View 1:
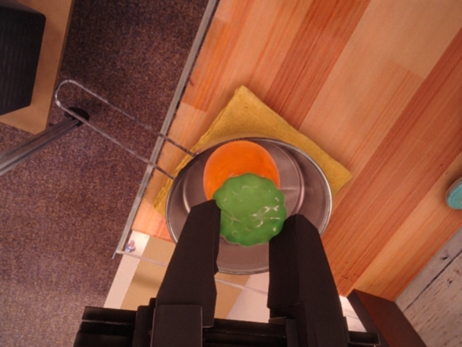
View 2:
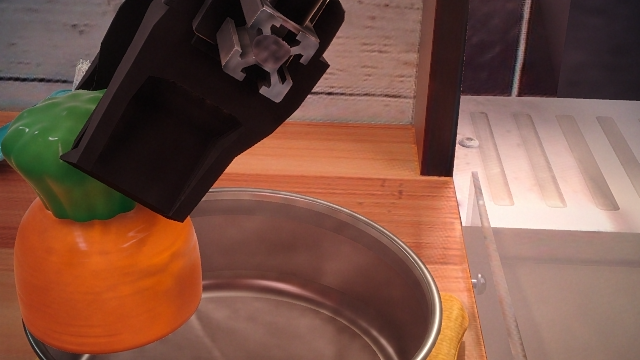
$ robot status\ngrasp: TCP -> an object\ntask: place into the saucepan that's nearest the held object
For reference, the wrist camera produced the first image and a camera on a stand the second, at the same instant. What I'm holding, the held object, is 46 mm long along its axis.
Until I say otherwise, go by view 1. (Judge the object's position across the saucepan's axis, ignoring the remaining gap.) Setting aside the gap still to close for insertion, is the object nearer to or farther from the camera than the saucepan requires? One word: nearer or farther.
nearer

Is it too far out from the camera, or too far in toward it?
Too far in toward the camera, 30.6 mm.

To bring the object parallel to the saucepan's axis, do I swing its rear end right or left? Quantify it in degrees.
1° right

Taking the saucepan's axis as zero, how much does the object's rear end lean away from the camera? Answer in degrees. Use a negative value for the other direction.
-3

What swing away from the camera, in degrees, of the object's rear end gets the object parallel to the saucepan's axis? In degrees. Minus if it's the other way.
3
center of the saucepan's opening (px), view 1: (249, 215)
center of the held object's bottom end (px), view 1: (240, 175)
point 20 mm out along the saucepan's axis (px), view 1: (254, 236)
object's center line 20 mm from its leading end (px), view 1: (243, 192)
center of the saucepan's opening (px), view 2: (236, 287)
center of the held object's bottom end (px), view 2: (113, 300)
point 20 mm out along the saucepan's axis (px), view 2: (236, 211)
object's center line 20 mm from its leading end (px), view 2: (103, 219)
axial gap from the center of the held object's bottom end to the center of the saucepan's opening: 7.9 mm
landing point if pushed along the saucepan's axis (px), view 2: (115, 330)
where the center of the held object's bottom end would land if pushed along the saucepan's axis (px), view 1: (238, 169)

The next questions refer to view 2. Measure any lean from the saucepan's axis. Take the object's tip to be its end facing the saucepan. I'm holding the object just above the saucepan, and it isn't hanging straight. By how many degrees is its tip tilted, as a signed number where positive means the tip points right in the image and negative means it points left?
2°

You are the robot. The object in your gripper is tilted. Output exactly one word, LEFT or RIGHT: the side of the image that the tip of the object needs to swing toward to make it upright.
LEFT
